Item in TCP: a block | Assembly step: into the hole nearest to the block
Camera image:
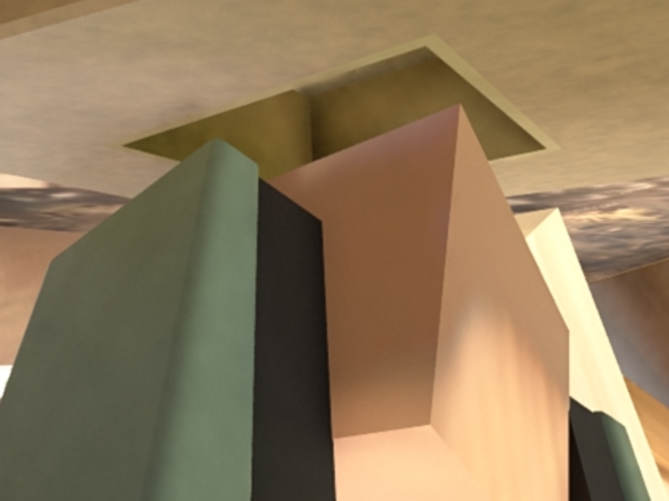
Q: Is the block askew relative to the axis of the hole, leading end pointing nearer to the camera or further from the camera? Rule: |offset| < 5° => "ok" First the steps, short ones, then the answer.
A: If it were straight, the block would be seen about 85° from end-on
It's seen about 61° from end-on
Its back end leans 85 - 61 = 24° nearer to the camera, so its leading end points further from the camera
So: further
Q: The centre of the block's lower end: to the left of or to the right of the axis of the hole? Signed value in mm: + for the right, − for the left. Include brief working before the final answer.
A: Leading end at (383, 271), hole at (352, 144)
Gap along the axis ≈ 13.3 mm
Pushed straight in, it lands at (375, 147)
Its miss has a component of 22.5 px to the right
Scale that way ≈ 9.37 px/mm
Offset = 22.5 / 9.37 = 2.4 mm
So: 2.4
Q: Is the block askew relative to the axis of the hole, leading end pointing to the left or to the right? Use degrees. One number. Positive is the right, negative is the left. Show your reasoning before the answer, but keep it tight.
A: Leading end at (383, 271)
20 mm back along its center line: (356, 465)
If it were straight, that would be at (397, 476)
The difference has a component of 39.1 px to the left
At about 10.58 px/mm, that's 39.1 / 10.58 = 3.7 mm
Its back end leans asin(3.7 / 20) = 11° that way, so its leading end points to the right
So: 11
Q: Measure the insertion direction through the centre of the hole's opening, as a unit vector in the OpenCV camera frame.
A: [-0.05, -0.97, 0.26]
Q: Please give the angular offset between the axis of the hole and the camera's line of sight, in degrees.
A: 77°
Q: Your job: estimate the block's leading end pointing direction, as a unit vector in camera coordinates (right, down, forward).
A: [0.16, -0.77, 0.61]
